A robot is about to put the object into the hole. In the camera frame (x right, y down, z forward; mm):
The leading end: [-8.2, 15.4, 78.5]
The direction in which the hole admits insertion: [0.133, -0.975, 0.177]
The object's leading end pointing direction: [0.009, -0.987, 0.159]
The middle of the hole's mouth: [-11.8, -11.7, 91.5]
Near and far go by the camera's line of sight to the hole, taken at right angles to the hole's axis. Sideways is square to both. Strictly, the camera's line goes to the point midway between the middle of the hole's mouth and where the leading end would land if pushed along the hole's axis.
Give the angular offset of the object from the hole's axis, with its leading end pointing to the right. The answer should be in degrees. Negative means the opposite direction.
-7
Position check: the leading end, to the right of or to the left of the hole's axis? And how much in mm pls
6 mm right
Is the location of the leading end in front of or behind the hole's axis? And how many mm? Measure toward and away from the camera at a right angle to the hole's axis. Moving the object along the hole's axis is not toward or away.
9 mm in front
